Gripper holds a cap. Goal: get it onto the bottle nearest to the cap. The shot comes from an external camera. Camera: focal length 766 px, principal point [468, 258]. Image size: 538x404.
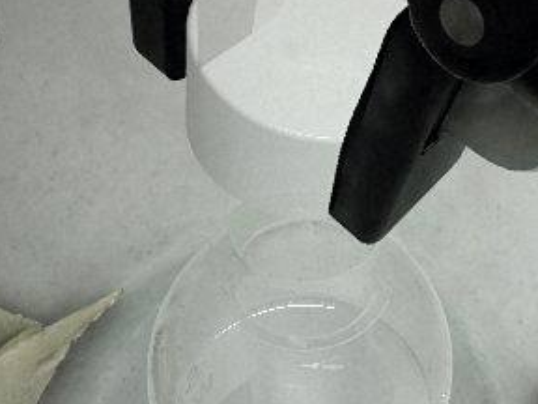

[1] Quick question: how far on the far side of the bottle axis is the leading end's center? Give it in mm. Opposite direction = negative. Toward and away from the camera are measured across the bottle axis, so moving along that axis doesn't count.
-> -1.6

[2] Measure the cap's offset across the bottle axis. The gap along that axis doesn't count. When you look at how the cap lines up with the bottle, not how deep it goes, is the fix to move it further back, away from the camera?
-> Yes

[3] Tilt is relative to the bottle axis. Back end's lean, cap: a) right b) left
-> a

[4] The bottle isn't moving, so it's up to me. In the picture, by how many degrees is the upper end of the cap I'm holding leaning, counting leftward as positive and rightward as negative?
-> -7°

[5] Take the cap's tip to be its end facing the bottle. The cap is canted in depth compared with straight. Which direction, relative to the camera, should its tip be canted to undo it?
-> Toward the camera

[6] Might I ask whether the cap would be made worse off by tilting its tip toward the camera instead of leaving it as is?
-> No

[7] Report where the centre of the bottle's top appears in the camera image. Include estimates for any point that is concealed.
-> [306, 264]

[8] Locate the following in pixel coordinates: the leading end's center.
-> [299, 126]

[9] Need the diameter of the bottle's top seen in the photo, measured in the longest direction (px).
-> 181

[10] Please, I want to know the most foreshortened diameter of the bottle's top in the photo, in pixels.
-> 153

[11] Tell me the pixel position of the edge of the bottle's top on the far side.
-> [307, 191]

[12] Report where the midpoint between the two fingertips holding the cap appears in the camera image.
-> [302, 113]

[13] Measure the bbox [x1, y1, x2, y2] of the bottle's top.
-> [214, 191, 394, 346]

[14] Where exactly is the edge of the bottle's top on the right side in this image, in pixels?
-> [395, 264]

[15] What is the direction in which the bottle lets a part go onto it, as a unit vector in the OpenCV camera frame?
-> [-0.19, 0.50, 0.85]

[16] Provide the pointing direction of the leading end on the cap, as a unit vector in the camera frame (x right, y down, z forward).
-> [-0.31, 0.45, 0.84]

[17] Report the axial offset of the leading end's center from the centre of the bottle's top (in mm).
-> 42.1

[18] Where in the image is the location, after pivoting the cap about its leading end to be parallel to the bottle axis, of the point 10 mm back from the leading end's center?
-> [298, 75]

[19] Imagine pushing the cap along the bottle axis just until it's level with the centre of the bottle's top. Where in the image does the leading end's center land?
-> [299, 272]
